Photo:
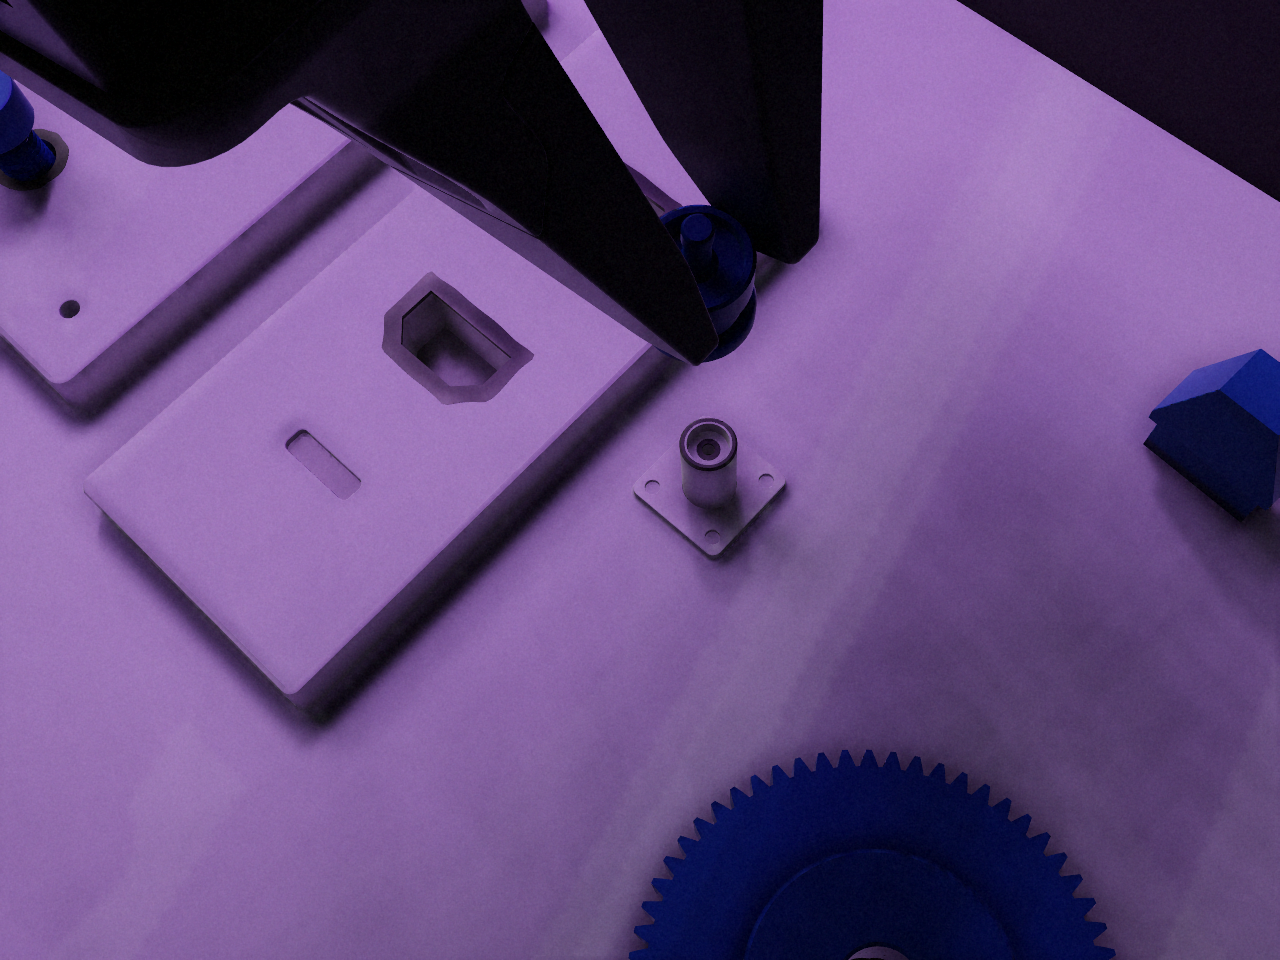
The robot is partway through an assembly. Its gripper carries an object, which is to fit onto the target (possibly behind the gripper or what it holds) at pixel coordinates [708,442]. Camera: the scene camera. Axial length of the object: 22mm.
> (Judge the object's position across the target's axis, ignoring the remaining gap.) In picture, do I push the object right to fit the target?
Yes
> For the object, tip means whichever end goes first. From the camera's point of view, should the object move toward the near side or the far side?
Toward the near side.
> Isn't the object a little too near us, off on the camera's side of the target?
No
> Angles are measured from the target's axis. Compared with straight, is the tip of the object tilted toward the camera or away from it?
The tip is tilted 7° away from the camera.
